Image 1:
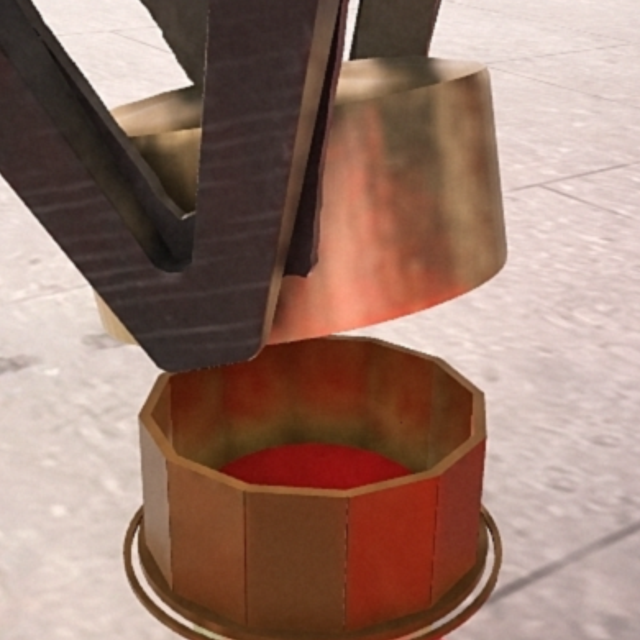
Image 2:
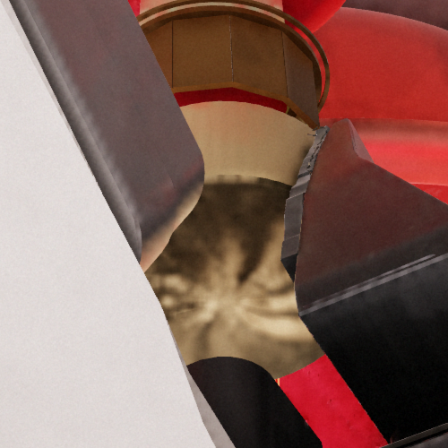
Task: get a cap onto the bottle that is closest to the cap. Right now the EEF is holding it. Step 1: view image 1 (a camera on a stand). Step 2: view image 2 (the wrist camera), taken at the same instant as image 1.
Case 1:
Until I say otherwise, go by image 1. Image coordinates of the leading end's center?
(306, 286)
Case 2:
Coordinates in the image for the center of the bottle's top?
(316, 403)
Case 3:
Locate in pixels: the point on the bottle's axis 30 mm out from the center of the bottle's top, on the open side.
(318, 161)
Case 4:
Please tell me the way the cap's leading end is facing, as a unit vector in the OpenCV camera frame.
[0.16, 0.95, 0.29]
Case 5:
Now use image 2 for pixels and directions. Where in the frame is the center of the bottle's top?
(217, 157)
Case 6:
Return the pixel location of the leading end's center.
(222, 207)
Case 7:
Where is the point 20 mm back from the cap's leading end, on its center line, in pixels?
(224, 281)
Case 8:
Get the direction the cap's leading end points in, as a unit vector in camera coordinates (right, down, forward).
[-0.10, -0.58, 0.81]
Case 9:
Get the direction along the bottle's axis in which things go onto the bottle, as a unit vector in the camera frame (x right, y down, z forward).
[-0.09, -0.75, 0.65]
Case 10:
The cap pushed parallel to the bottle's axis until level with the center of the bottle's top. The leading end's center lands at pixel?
(220, 149)
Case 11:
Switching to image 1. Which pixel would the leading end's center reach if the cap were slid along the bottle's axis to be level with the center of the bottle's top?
(306, 394)
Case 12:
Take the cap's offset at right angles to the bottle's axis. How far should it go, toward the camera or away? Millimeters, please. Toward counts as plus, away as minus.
+2 mm
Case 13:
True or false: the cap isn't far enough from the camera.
False
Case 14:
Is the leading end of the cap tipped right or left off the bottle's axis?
right
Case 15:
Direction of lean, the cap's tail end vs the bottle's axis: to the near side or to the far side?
far side
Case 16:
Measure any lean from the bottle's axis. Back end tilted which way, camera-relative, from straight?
Away from the camera.
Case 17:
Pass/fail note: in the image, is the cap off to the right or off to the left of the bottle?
Off to the left
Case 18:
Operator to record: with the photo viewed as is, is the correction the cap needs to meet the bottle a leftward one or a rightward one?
Rightward
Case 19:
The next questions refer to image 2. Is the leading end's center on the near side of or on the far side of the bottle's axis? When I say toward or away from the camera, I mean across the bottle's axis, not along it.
near side
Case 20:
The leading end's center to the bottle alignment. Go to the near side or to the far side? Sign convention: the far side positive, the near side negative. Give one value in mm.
+2
